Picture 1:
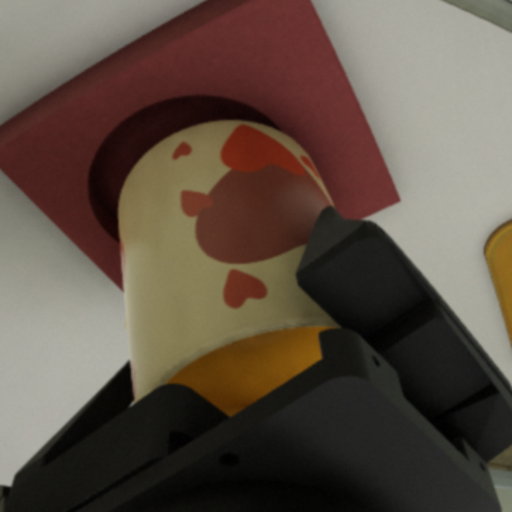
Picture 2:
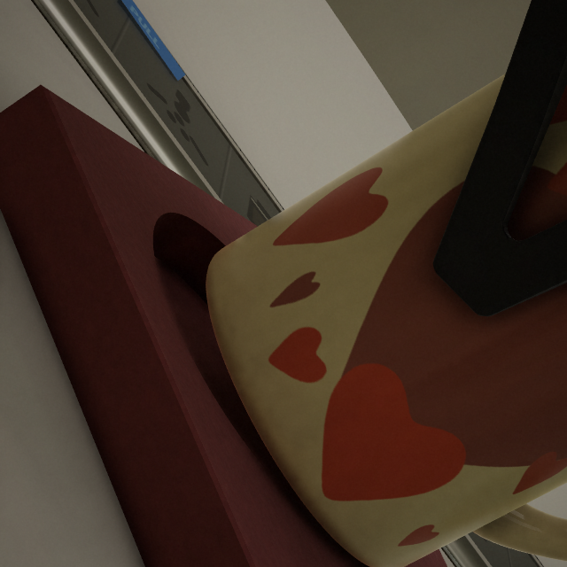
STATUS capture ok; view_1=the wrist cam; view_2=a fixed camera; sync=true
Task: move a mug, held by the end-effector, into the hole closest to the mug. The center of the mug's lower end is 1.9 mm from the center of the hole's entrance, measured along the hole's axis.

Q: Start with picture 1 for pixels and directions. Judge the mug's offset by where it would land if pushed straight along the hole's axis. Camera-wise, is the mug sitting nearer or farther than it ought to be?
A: farther
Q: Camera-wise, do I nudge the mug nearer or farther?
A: nearer
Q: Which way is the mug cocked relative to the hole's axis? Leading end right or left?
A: left
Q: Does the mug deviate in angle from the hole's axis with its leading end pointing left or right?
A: left
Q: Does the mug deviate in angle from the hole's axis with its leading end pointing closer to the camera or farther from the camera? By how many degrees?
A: closer, 1 degree
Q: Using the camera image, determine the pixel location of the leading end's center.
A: (219, 202)
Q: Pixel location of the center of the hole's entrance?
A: (192, 186)
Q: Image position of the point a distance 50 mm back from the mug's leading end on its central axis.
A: (244, 294)
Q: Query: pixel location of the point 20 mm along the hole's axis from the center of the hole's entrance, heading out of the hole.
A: (198, 219)
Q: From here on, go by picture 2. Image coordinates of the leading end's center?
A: (300, 412)
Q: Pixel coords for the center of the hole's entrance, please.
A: (263, 368)
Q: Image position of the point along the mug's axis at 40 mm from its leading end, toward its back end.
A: (457, 324)
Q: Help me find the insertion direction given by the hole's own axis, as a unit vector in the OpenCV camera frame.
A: [-0.82, 0.52, 0.24]
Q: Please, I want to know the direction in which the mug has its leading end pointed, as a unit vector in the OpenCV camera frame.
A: [-0.84, 0.49, 0.23]
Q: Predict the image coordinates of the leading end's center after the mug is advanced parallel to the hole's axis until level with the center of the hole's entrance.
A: (293, 417)
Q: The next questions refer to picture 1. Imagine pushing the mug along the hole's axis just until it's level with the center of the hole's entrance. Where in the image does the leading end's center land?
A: (218, 199)
